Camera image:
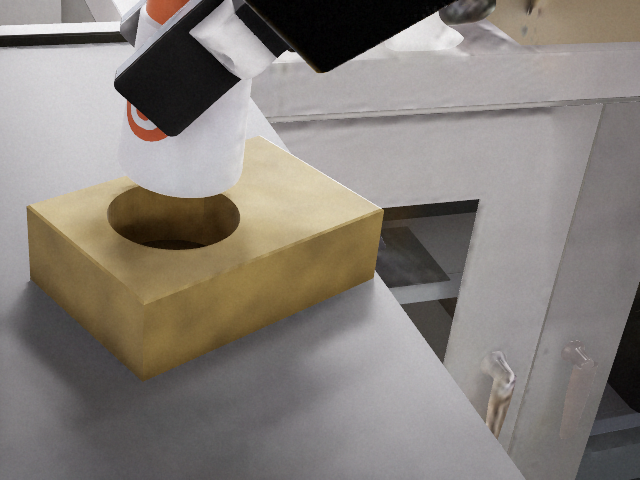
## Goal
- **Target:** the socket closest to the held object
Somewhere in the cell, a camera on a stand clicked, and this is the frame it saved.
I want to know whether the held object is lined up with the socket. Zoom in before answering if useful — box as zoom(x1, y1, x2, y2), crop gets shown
zoom(10, 60, 290, 340)
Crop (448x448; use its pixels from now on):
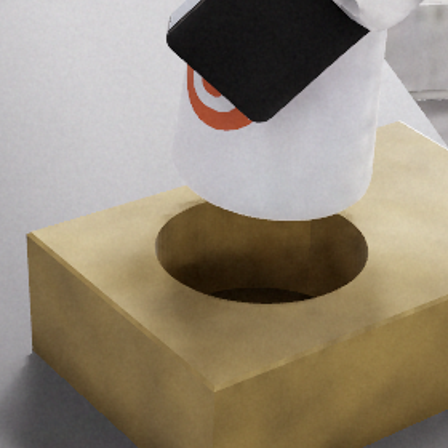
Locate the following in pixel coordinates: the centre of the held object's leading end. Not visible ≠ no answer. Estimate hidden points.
(270,175)
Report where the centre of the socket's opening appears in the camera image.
(262,246)
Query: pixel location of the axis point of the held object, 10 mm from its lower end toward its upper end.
(277,125)
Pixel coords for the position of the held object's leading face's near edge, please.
(269,224)
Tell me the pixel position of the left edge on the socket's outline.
(154,242)
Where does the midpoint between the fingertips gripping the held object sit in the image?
(214,28)
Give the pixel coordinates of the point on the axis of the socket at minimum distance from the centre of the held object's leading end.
(263,209)
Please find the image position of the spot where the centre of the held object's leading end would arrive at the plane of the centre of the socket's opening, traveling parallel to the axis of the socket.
(269,211)
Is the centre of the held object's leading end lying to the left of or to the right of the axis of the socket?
Right
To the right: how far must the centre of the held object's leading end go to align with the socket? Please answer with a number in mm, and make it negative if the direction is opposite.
-1.0
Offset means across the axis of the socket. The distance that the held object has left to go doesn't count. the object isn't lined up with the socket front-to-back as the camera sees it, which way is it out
back, away from the camera
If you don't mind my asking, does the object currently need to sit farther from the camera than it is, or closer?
closer
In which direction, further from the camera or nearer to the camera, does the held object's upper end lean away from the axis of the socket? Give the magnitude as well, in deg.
Nearer, 1 degree
